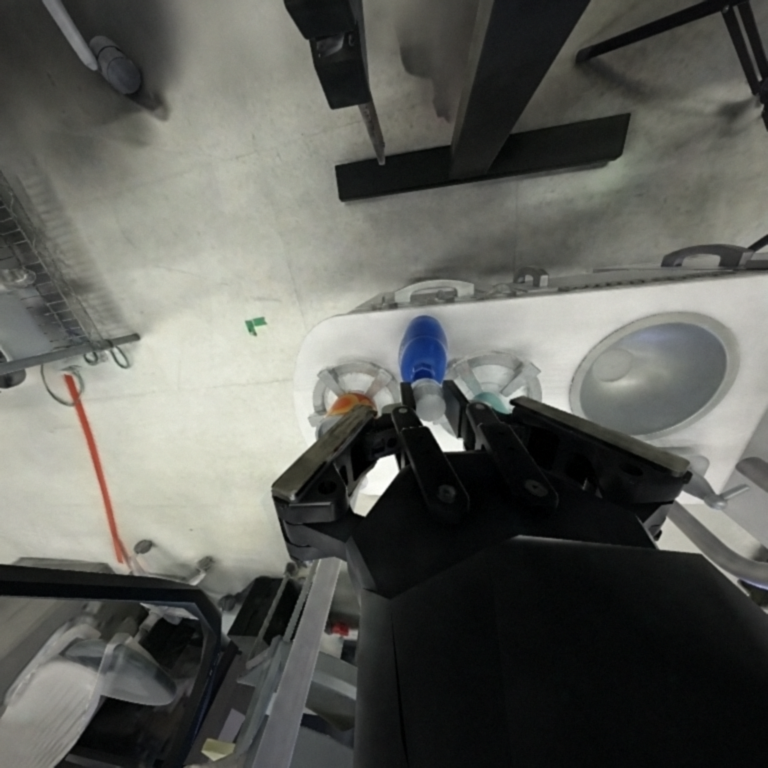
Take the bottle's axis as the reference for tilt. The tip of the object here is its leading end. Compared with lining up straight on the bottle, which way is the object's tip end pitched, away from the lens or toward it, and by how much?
Away from the lens, 5°

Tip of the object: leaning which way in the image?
Left

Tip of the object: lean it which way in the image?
Right

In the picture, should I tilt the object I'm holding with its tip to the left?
No

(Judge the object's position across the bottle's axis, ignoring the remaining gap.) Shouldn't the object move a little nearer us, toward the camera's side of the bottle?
No
